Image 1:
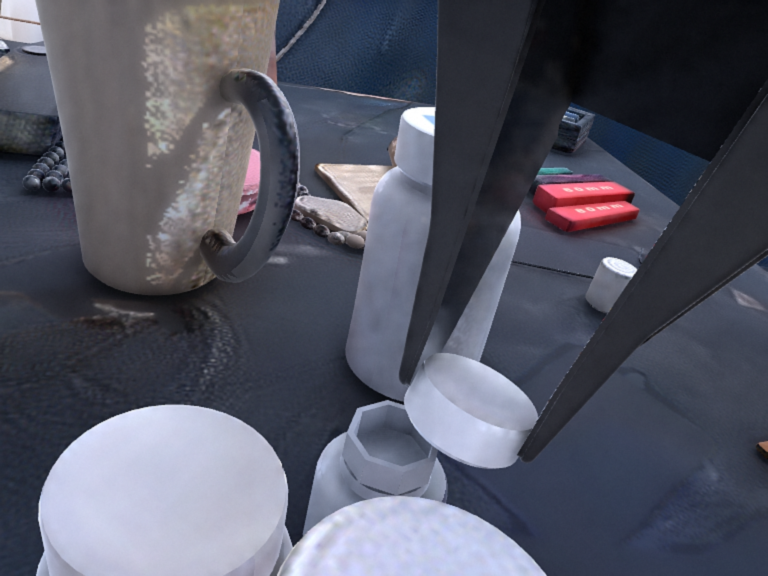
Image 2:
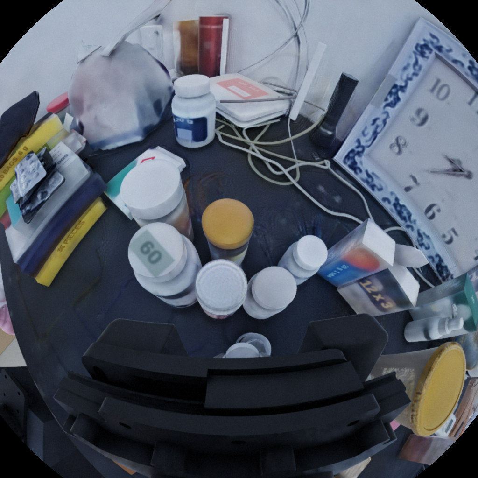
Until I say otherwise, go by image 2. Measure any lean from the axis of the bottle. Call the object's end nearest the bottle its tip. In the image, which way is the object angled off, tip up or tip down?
Tip up
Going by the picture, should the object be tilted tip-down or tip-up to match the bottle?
tip-down
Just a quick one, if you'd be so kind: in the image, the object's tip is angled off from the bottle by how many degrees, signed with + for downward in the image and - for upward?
-15°
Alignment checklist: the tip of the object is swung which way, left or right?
right
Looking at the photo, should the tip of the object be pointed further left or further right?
It should be pointed further left.
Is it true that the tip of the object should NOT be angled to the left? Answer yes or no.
no
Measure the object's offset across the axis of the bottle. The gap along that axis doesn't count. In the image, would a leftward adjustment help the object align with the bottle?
No
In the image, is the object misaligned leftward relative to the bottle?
Yes
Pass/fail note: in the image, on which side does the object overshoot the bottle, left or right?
Left
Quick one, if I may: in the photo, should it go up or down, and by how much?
Up, 2.7 mm
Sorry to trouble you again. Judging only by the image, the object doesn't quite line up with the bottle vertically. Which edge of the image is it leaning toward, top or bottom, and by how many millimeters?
Bottom, 2.7 mm
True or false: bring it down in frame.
False
